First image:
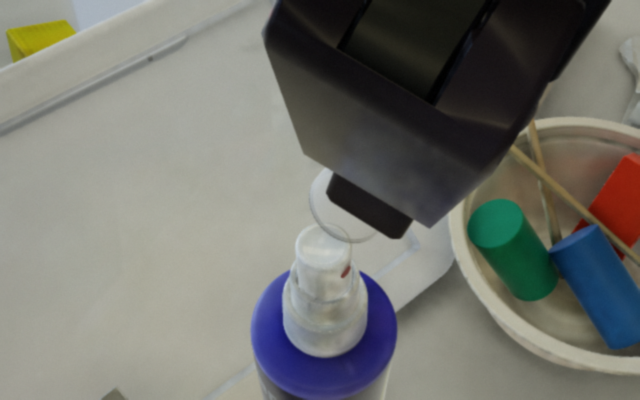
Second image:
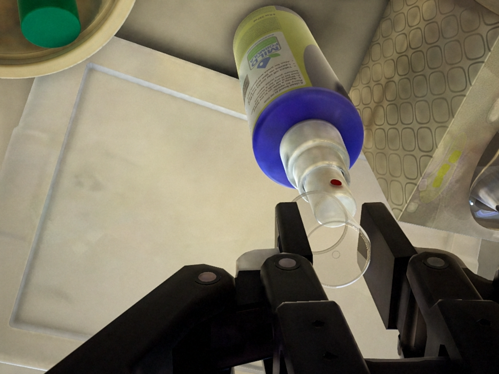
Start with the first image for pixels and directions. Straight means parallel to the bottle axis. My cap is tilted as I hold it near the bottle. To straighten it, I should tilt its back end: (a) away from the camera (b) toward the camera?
a

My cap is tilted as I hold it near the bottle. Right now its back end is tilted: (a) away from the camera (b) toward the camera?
b

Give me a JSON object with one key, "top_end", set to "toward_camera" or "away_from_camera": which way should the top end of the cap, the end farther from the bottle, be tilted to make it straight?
{"top_end": "away_from_camera"}

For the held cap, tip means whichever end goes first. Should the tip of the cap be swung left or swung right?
It should be swung right.

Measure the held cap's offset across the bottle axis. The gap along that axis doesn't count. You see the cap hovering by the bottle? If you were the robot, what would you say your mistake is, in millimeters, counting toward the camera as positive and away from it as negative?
-7.6 mm

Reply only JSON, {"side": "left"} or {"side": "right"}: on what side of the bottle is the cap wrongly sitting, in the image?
{"side": "right"}
